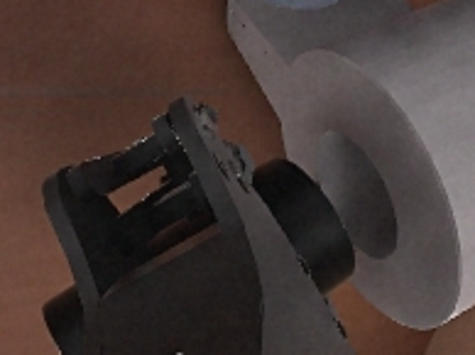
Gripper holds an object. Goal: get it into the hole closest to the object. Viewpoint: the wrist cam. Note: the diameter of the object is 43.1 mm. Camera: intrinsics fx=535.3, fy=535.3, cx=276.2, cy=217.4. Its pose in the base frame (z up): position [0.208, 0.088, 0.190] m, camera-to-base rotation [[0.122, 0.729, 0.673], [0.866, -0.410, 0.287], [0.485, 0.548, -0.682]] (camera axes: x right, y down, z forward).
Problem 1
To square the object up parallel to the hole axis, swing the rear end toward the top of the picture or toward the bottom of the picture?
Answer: Up
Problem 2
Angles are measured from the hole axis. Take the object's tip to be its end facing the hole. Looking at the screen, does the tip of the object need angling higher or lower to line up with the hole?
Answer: Lower
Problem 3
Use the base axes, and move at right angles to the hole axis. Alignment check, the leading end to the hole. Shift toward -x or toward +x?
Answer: +x
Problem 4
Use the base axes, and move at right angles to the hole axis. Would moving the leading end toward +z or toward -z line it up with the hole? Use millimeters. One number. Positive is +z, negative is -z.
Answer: -2.0
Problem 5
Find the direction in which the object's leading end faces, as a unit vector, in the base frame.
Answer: [-0.08, 0.99, -0.10]
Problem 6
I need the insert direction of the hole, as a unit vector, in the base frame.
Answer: [0.00, 1.00, 0.00]
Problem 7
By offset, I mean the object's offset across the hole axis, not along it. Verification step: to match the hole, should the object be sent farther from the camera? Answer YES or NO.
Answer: YES
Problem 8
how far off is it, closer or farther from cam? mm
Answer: closer, 2.9 mm
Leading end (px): [309, 218]
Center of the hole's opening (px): [353, 196]
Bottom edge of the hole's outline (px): [384, 259]
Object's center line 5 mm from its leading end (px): [296, 227]
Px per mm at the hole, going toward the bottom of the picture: 3.2
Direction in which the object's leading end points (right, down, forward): [0.80, -0.52, 0.30]
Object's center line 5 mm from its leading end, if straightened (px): [294, 225]
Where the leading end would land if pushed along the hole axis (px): [356, 195]
